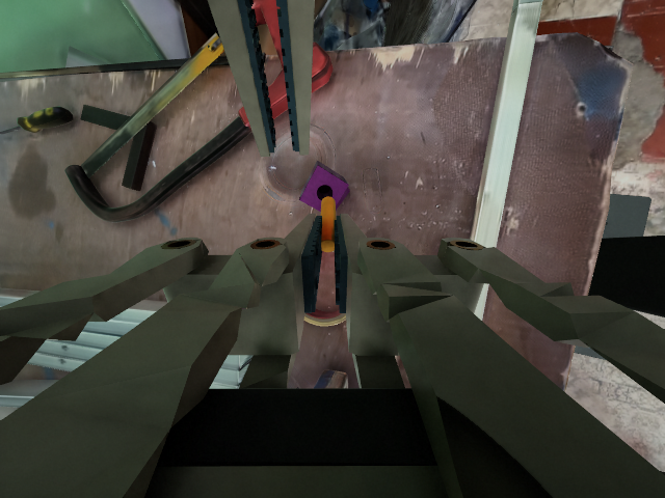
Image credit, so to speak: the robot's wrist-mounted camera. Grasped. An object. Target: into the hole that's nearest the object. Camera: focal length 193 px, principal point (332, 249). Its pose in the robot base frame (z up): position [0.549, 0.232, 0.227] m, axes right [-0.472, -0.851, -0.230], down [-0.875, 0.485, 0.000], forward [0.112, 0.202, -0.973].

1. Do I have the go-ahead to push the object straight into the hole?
Not yet. Swing the object's tail end 3.7 degrees to the right and 15.0 degrees toward the top of the picture, pivoting on its leading end. Shift the object 2.0 mm toward the bottom of the picture. Then guide it straight in.

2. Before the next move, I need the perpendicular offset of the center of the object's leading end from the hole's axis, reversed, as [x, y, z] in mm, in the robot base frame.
[-0.8, 2.1, -0.6]

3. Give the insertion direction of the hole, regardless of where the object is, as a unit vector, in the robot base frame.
[0.56, 0.00, -0.83]

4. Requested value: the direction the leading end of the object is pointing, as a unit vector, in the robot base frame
[0.69, -0.19, -0.69]
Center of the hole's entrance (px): (324, 193)
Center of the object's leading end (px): (328, 200)
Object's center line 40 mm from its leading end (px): (327, 241)
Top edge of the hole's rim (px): (324, 184)
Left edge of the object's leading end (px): (322, 200)
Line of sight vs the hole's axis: 13.4 degrees
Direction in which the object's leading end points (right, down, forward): [-0.01, -0.70, 0.71]
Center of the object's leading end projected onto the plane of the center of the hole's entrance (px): (326, 190)
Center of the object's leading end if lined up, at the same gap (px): (326, 203)
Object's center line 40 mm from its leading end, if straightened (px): (333, 223)
